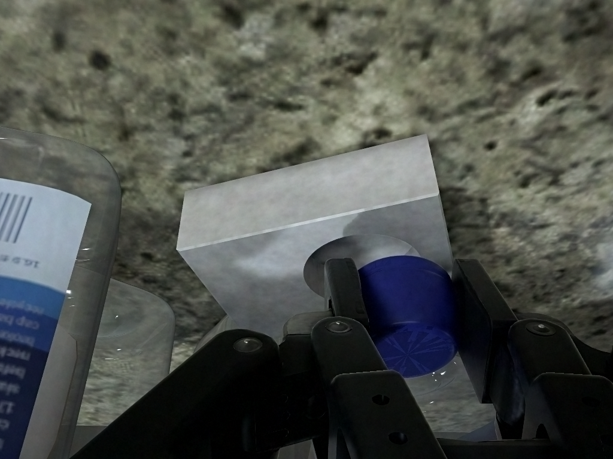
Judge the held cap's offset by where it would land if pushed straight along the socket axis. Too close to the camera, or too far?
Too close.
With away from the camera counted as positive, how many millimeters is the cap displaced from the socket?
-6 mm
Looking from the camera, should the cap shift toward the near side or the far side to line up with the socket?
Far side
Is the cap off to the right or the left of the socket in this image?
The right
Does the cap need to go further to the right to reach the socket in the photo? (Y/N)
N
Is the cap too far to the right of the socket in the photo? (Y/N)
Y
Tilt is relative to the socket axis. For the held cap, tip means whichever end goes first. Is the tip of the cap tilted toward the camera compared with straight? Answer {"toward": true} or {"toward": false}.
{"toward": false}
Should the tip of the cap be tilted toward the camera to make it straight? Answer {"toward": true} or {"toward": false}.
{"toward": true}
